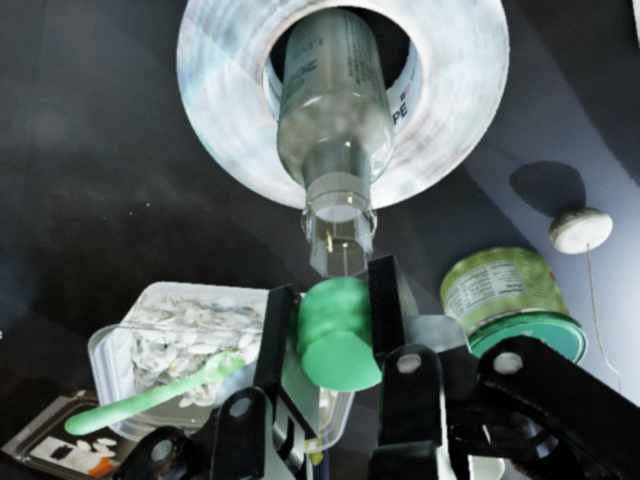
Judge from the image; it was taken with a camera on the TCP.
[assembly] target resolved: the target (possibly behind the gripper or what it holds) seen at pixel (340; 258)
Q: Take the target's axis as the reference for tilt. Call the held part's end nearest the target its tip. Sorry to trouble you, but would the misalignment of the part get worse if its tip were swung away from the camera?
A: Yes
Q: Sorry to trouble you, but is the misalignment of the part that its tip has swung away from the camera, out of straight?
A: Yes
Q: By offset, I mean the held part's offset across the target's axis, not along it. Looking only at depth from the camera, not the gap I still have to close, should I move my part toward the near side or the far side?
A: Toward the far side.
